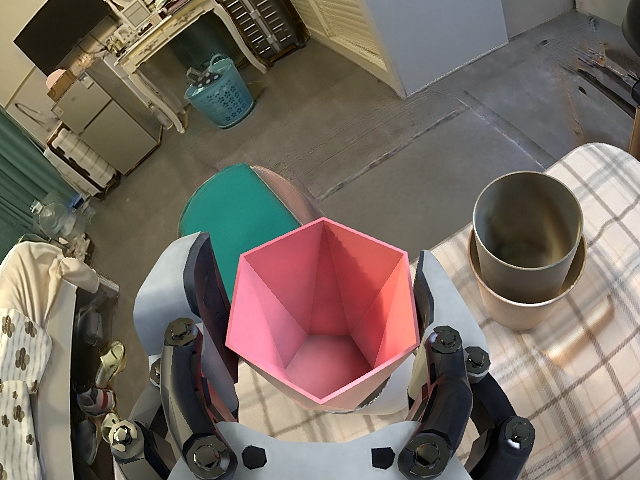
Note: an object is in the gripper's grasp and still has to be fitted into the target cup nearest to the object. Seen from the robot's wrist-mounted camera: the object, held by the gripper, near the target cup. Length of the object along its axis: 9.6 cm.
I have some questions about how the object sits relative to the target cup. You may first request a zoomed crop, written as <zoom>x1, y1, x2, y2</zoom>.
<zoom>80, 150, 410, 480</zoom>
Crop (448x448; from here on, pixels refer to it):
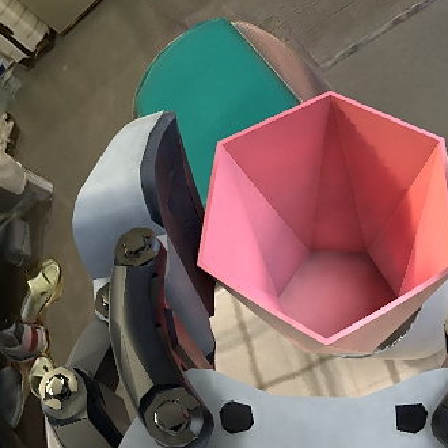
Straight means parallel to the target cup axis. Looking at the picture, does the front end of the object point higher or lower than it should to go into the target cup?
lower
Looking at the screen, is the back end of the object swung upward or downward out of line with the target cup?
upward
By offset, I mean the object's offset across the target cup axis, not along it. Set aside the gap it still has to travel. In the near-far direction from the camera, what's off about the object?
It's too near the camera.
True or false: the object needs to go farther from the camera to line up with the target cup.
True
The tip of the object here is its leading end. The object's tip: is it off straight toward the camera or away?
Away, by 19.1°.
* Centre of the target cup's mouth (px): (355, 284)
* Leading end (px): (338, 300)
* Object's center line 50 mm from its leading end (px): (334, 262)
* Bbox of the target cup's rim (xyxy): [292, 216, 426, 355]
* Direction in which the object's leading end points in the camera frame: [0.05, 0.61, 0.79]
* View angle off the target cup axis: 25.7°
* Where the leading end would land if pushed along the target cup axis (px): (354, 306)
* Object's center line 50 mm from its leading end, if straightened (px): (278, 277)
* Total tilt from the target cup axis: 23.9°
